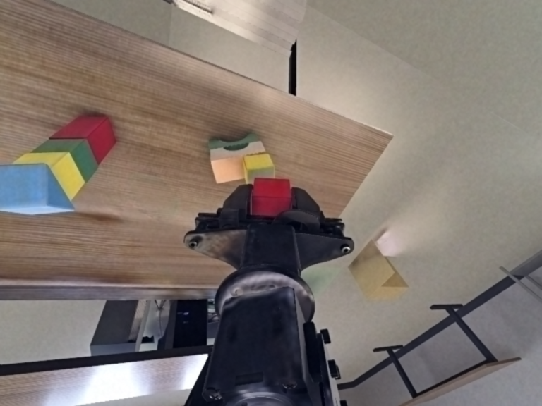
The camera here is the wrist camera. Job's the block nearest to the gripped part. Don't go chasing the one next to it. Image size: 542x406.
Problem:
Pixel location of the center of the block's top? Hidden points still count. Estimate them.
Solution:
(261, 180)

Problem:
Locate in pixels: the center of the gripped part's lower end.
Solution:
(271, 191)

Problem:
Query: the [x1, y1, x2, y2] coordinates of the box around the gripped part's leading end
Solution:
[254, 177, 289, 205]

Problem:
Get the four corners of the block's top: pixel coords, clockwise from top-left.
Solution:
(246, 169), (275, 165), (275, 190), (248, 194)

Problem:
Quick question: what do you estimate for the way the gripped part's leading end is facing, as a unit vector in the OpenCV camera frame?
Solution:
[0.01, -0.57, 0.82]

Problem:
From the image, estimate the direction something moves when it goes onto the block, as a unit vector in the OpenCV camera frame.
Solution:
[-0.21, -0.61, 0.77]

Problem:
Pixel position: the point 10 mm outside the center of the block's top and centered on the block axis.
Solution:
(263, 185)

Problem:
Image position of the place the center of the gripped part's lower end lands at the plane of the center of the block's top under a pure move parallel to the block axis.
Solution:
(263, 172)

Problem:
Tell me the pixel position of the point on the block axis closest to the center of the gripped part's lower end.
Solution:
(268, 200)

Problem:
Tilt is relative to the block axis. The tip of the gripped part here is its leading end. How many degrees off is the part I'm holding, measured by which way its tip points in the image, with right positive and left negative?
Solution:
12°

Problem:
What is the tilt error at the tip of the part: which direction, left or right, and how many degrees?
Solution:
Right, 12°

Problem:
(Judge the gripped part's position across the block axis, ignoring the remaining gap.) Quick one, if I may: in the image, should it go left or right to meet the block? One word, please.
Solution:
left

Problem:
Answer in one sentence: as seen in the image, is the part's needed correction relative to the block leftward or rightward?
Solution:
Its needed correction is leftward.

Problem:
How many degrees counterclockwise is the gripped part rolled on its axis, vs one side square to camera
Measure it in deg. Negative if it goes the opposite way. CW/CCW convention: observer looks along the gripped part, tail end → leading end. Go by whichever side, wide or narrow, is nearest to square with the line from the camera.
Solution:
-2

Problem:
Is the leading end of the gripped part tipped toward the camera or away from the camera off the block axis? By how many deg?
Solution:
Away, 7°

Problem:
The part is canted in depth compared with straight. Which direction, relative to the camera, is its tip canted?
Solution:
Away from the camera

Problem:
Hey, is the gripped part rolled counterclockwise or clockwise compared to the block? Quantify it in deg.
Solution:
Clockwise, 5°

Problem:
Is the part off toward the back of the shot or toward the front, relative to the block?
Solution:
Toward the front
